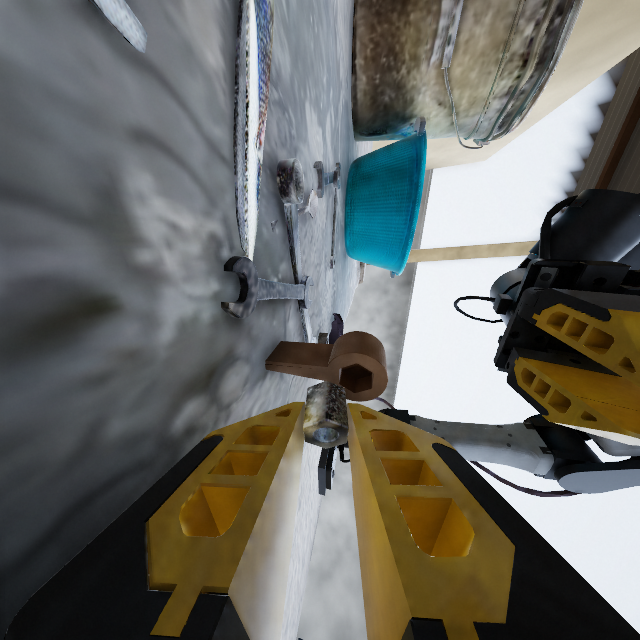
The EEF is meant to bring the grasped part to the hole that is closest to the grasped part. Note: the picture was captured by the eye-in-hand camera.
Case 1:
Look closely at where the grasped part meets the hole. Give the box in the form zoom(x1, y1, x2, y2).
zoom(270, 310, 440, 480)
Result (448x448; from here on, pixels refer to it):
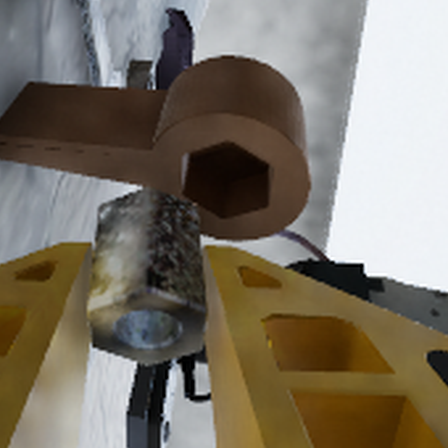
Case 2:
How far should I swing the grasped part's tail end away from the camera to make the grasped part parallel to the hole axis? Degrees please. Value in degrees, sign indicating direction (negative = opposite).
-5
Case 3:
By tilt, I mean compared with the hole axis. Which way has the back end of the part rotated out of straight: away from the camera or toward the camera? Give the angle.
Away from the camera, 5°
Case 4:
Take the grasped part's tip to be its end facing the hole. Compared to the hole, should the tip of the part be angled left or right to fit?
Right.
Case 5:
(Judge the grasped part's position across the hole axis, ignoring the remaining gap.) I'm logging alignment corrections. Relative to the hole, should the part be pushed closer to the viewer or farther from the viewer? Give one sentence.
It should be pushed farther from the viewer.
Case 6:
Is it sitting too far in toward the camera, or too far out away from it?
Too far in toward the camera
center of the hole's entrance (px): (226, 181)
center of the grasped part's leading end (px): (148, 225)
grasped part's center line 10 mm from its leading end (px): (147, 276)
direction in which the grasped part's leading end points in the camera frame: [0.03, -0.51, 0.86]
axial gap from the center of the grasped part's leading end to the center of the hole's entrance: 18.7 mm
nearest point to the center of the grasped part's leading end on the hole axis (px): (219, 252)
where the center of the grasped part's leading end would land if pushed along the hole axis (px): (165, 158)
